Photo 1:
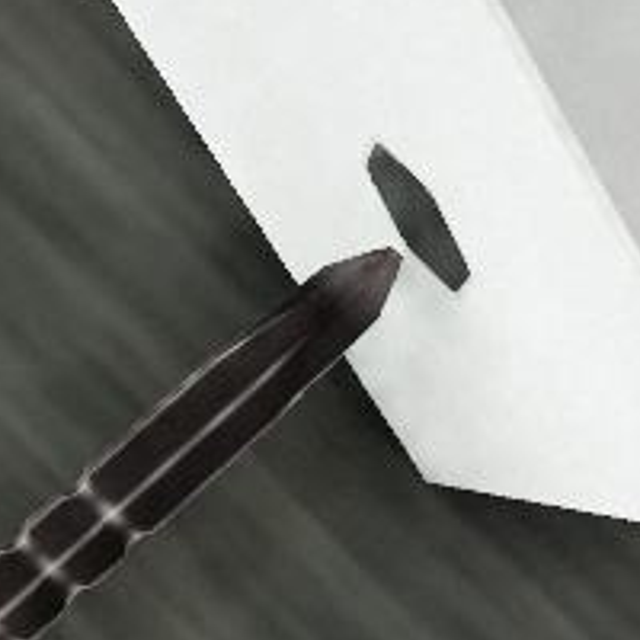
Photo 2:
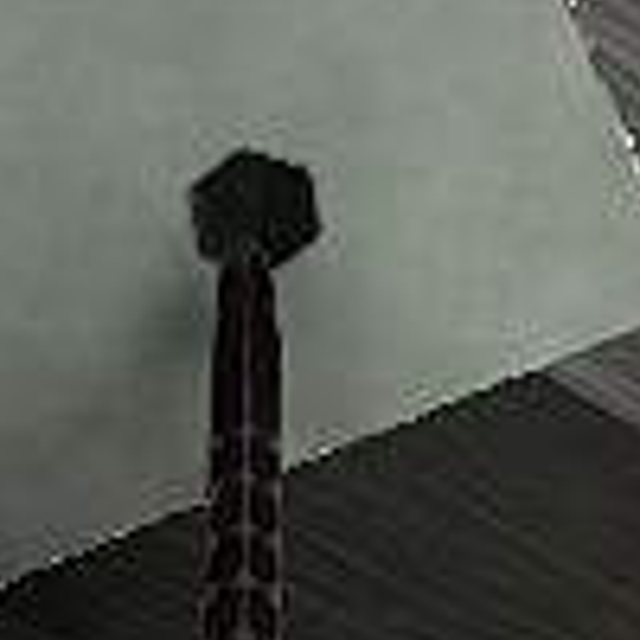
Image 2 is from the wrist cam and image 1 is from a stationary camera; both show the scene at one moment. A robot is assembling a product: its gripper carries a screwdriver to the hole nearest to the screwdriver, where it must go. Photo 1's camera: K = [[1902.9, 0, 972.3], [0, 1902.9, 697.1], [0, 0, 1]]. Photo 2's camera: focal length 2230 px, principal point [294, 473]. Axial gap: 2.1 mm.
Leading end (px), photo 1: [397, 251]
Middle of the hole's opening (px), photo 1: [417, 219]
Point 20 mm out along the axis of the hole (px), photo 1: [159, 373]
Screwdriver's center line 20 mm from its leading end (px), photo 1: [174, 451]
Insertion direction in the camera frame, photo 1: [0.72, -0.59, 0.37]
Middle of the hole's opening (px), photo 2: [254, 213]
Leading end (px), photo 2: [248, 241]
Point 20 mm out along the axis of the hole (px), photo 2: [258, 325]
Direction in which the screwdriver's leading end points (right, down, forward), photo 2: [0.00, -0.70, 0.71]
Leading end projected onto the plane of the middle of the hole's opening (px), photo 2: [248, 230]
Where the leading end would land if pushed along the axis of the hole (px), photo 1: [422, 236]
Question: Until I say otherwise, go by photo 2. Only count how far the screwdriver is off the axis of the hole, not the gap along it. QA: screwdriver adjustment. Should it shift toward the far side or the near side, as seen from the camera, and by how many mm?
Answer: Near side, 1.6 mm
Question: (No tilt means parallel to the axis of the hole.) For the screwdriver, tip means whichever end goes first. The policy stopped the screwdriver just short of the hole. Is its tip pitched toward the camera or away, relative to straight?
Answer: Its tip is pitched toward the camera.
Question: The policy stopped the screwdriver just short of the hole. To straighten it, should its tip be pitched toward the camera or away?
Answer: Its tip should be pitched away from the camera.
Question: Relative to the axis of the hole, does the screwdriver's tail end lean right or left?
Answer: Left
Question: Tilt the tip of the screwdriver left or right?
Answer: Left
